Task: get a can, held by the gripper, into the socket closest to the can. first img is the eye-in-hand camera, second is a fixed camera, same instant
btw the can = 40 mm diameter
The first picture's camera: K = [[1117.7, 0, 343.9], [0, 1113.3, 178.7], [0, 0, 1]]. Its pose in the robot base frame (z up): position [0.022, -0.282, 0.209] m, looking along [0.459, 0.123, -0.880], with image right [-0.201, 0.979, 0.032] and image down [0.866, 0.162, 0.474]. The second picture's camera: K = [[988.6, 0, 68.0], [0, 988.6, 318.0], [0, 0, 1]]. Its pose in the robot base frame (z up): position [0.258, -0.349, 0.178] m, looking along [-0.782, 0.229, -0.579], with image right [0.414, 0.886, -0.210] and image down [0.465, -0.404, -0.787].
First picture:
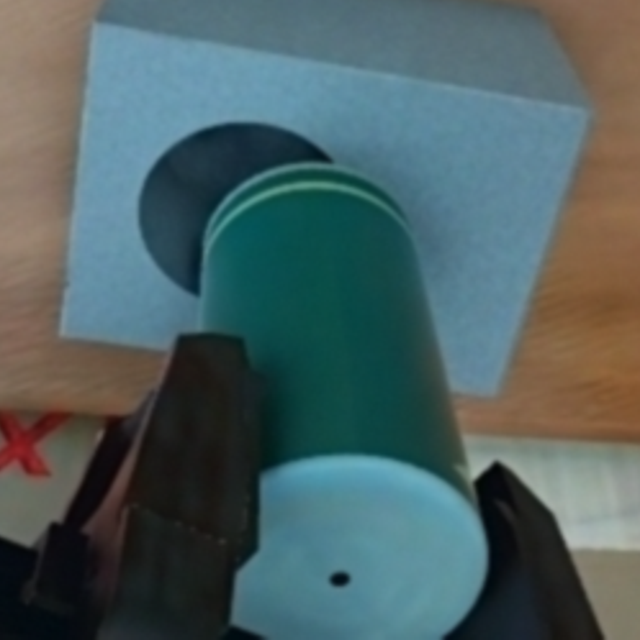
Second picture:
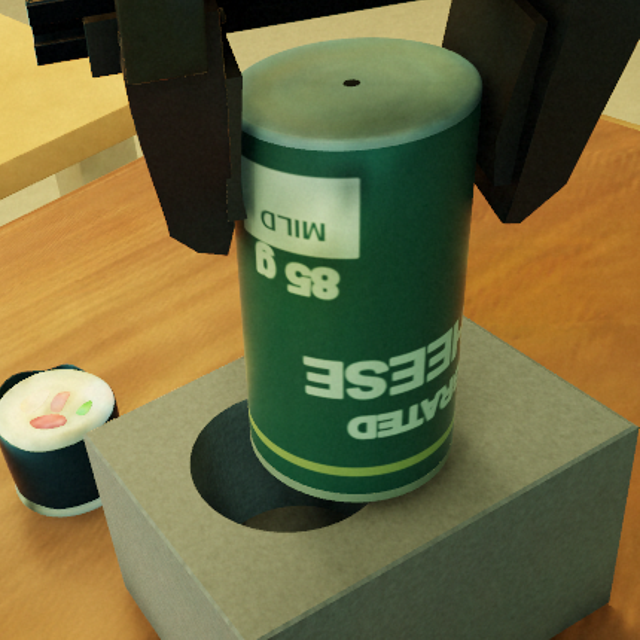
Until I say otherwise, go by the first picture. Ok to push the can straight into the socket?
Not yet. Swing the can's back end 2° left, pivoting on its leading end. Move the can 12 mm left and 6 mm toward the camera. Then push it straight in.
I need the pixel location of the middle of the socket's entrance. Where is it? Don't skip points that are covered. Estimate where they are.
[246, 219]
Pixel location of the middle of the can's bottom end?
[309, 252]
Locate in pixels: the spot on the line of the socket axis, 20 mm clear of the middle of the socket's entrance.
[241, 277]
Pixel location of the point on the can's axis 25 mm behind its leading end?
[316, 333]
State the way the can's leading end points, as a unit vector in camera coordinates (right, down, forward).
[-0.07, -0.49, 0.87]
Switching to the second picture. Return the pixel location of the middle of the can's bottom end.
[348, 432]
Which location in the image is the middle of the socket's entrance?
[287, 456]
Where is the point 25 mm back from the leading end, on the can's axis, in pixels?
[348, 337]
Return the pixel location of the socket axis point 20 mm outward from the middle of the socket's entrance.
[278, 384]
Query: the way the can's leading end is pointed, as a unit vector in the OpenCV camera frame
[0.16, 0.80, 0.58]
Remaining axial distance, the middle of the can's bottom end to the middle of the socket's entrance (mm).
2 mm
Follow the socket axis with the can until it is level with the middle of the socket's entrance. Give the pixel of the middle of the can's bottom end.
[349, 440]
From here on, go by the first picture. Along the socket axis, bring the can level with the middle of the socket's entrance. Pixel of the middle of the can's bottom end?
[309, 246]
